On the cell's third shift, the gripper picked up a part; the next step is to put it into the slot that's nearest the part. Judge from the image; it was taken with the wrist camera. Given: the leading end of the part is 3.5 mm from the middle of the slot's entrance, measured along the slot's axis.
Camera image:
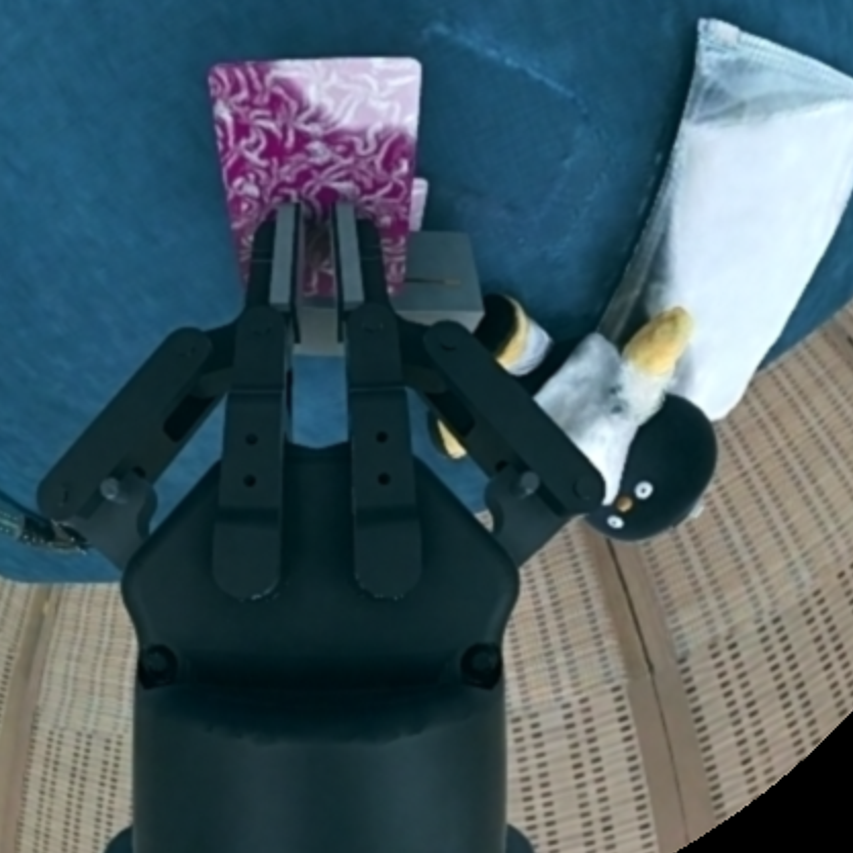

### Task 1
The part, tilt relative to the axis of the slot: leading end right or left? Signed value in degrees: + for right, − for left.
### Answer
7
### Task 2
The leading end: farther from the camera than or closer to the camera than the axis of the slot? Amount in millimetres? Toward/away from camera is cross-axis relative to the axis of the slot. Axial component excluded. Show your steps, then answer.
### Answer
Leading end at (322, 296), slot at (371, 278)
Gap along the axis ≈ 3.5 mm
Pushed straight in, it lands at (322, 301)
Its miss has a component of 31.1 px closer to the camera
Scale that way ≈ 2.22 px/mm
Offset = 31.1 / 2.22 = 14.0 mm
Answer: closer, 14.0 mm
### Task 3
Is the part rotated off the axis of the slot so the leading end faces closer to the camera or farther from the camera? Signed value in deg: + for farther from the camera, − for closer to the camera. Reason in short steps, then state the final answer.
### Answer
Leading end at (322, 296)
50 mm back along its center line: (318, 179)
If it were straight, that would be at (333, 201)
The difference has a component of 21.8 px farther from the camera
At about 2.45 px/mm, that's 21.8 / 2.45 = 8.9 mm
Its tail end leans asin(8.9 / 50) = 10° that way, so its leading end points closer to the camera
Answer: -10
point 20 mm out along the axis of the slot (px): (379, 246)
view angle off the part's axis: 44°
